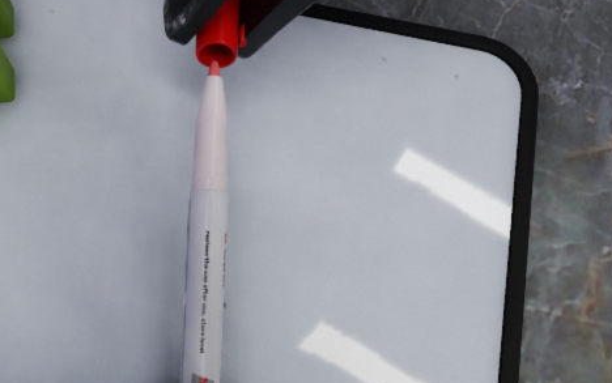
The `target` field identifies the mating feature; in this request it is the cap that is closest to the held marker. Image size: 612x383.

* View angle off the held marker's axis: 69 degrees

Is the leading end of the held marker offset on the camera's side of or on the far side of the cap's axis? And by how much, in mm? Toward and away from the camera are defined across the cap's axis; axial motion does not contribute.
Far side, 0.1 mm
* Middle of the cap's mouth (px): (216, 55)

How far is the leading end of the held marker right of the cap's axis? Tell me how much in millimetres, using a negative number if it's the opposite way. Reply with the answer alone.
-0.3
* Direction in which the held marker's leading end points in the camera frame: [0.05, -1.00, -0.03]

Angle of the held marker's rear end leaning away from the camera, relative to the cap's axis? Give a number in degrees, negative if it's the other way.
15

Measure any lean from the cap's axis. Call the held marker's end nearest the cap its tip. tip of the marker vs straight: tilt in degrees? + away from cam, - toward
-15°

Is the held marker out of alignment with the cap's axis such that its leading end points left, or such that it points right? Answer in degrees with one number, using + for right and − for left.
1

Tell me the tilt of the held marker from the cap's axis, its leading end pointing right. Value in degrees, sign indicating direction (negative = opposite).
1
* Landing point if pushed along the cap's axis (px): (215, 55)
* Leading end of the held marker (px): (215, 61)
